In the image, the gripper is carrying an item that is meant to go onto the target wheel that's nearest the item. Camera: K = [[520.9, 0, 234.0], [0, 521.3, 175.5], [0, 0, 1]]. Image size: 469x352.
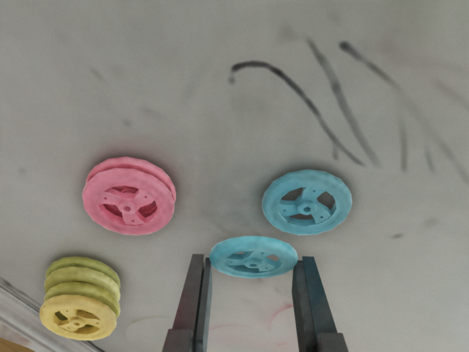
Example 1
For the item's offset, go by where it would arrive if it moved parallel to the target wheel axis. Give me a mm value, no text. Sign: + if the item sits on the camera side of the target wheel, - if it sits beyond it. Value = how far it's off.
-12.5
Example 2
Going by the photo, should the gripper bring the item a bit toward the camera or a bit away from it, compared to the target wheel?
A bit toward the camera, 12.5 mm.
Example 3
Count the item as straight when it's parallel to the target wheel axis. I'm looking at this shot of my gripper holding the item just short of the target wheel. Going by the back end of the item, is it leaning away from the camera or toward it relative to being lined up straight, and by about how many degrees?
Away from the camera, 14.1°
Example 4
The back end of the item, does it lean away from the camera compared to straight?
Yes
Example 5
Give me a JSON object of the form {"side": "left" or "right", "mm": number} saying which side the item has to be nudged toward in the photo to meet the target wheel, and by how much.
{"side": "right", "mm": 18.8}
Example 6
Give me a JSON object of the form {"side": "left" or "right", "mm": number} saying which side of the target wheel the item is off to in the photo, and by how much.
{"side": "left", "mm": 18.8}
